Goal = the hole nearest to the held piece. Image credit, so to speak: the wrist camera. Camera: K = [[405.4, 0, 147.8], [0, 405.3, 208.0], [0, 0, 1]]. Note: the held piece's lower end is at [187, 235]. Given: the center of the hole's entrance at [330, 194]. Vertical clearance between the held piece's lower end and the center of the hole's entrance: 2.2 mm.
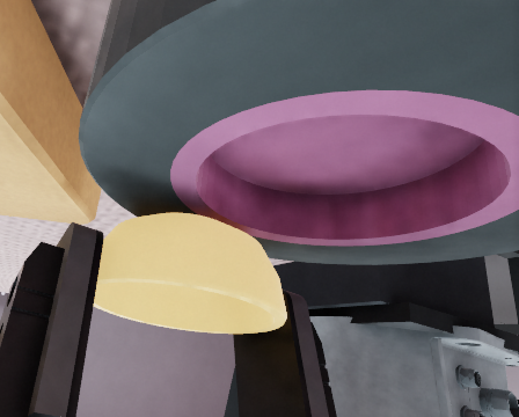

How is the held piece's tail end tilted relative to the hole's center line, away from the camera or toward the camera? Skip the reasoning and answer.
Toward

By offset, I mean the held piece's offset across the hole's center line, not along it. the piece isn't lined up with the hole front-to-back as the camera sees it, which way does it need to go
forward, toward the camera
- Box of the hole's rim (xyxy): [196, 114, 509, 239]
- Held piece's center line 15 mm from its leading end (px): [180, 291]
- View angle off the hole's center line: 65°
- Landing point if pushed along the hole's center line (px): [188, 227]
